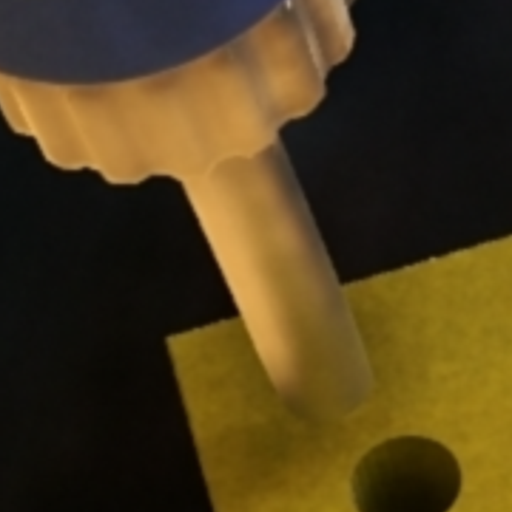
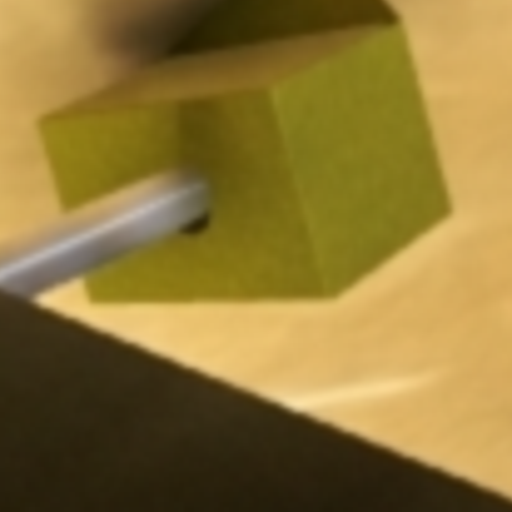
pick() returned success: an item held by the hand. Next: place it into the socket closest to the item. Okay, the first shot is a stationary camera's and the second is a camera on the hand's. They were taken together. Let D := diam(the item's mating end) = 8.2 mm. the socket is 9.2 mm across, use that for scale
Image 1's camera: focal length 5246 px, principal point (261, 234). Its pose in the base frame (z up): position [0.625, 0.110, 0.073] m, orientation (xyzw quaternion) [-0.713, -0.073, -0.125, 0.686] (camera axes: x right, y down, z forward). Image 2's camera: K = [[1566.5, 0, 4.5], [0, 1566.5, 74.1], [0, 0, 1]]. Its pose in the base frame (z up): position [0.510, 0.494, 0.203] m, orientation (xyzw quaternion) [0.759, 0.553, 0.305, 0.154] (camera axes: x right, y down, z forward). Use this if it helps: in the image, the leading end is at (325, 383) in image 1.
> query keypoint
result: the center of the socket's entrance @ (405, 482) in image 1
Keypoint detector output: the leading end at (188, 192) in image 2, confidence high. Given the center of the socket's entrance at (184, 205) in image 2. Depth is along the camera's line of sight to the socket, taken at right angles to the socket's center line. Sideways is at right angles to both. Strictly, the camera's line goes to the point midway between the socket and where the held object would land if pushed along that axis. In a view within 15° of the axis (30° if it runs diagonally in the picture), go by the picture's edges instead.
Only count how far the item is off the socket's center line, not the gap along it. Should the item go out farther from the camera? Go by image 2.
Yes
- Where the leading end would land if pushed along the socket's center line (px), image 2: (216, 176)
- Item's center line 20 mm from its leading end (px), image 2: (96, 233)
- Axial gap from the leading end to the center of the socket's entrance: 6.8 mm
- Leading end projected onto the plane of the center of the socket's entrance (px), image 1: (338, 425)
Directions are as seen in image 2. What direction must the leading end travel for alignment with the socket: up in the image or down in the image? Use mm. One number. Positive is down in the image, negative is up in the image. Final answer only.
+1.4
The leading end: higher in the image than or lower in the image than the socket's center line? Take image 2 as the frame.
Higher
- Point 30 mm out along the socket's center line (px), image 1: (352, 289)
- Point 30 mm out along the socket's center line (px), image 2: (53, 280)
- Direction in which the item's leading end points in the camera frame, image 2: [0.68, -0.22, 0.70]
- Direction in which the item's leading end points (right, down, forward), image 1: [0.22, 0.52, 0.83]
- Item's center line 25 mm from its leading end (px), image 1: (258, 225)
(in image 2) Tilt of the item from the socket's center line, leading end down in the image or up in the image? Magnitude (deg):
3° down
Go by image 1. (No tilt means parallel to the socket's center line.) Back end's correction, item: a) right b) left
a
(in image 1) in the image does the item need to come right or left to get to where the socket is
right
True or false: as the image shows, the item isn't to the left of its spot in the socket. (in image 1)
False
